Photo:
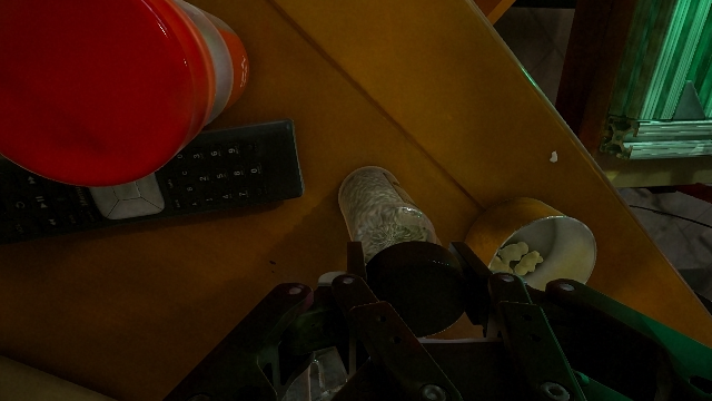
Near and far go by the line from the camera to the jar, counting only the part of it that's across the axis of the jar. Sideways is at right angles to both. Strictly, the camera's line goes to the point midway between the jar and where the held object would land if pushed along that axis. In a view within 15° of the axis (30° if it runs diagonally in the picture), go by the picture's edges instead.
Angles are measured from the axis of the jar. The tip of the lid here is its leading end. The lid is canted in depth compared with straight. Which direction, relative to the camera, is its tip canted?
Toward the camera
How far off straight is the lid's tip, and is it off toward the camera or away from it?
3°, toward the camera
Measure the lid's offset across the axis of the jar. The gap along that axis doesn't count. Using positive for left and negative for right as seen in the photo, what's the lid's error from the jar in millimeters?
+1 mm
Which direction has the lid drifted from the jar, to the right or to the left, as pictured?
It has drifted to the left.
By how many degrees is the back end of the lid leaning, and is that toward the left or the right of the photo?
10°, toward the left.
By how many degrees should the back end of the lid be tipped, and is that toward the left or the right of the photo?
10°, toward the right.
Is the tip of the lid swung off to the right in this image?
Yes.
